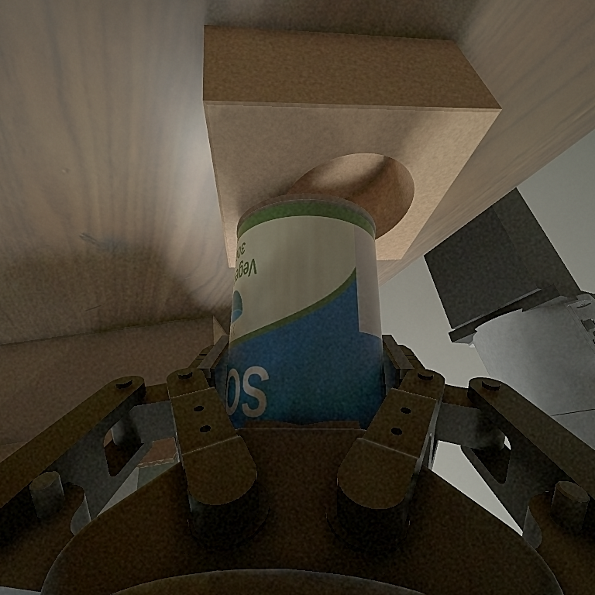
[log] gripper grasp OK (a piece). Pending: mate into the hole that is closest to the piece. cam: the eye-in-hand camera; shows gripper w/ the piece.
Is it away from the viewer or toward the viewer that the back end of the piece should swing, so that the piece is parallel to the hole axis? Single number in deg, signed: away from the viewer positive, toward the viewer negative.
-7.8

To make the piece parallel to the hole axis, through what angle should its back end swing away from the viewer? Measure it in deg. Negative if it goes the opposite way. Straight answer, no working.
-7.8
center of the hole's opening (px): (346, 211)
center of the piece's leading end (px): (305, 235)
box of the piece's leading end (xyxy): [237, 192, 375, 262]
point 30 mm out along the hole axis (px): (359, 260)
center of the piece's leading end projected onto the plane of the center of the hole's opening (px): (302, 217)
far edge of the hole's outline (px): (351, 248)
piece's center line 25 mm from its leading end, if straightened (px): (313, 278)

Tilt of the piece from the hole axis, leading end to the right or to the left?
right

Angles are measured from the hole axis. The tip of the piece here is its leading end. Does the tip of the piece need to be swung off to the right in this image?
No.
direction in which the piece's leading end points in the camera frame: [0.01, -0.95, 0.31]
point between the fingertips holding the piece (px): (305, 353)
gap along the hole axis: 11 mm

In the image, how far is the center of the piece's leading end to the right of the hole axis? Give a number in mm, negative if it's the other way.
-22

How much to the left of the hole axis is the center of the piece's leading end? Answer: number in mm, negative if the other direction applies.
22
